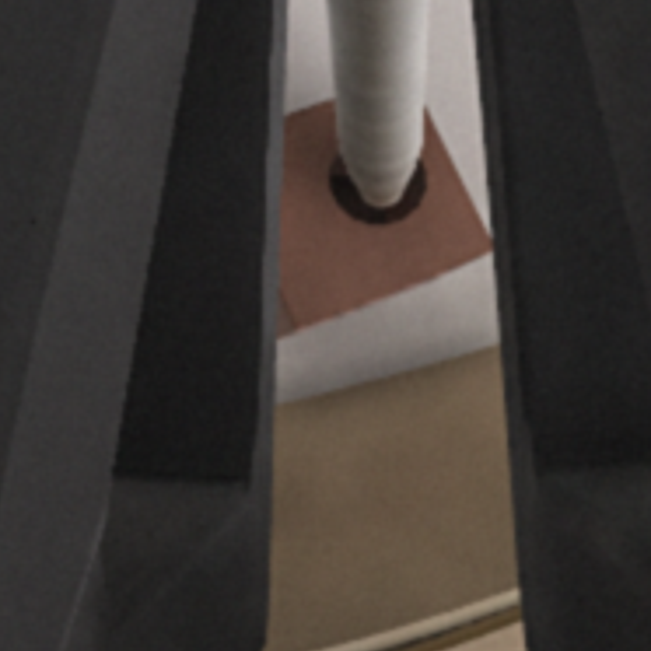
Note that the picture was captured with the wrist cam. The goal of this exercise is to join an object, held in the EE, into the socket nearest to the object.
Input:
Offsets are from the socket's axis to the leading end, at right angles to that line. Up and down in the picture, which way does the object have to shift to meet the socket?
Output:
Up

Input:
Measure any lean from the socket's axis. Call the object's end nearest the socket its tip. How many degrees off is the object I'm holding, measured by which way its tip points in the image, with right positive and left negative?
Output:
10°

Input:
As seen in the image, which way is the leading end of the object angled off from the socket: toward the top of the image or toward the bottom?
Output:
bottom

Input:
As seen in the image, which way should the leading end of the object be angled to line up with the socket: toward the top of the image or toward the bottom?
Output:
top

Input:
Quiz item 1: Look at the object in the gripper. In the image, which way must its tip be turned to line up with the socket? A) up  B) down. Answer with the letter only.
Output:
A
